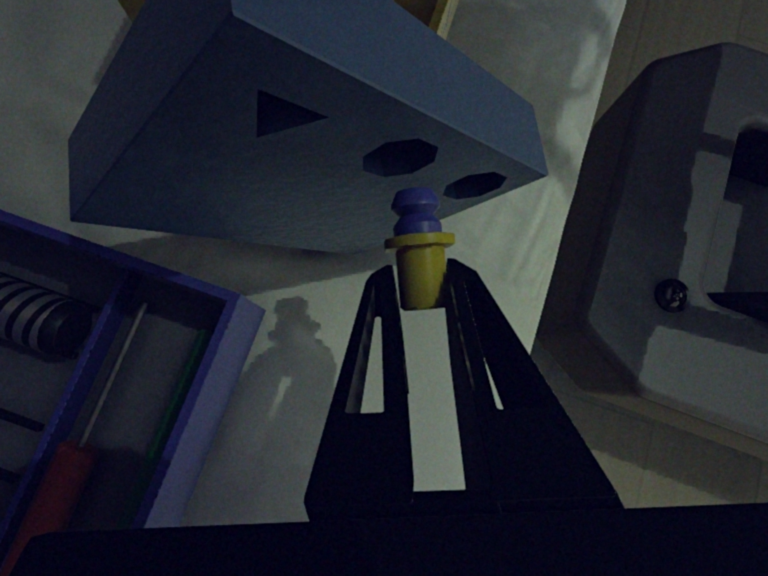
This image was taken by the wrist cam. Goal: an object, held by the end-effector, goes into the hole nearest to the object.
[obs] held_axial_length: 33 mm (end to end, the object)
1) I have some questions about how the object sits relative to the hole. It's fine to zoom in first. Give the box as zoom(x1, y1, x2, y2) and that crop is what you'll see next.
zoom(310, 110, 570, 370)
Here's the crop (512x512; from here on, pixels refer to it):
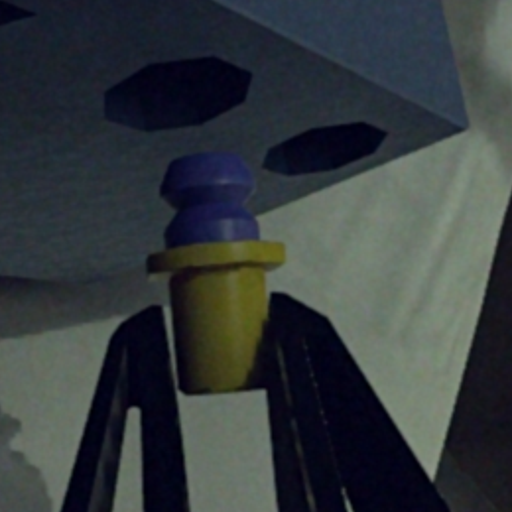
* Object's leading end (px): [204, 161]
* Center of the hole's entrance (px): [176, 97]
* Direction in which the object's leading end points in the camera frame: [-0.09, -1.00, 0.03]
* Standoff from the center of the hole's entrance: 7.2 mm
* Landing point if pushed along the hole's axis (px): [196, 114]
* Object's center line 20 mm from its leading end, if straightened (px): [227, 296]
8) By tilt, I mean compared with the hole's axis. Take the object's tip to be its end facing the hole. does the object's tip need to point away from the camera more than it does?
yes
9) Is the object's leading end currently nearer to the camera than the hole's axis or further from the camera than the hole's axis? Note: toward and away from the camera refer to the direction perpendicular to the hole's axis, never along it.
Further
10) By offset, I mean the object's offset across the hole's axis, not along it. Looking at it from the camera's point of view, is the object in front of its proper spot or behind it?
behind
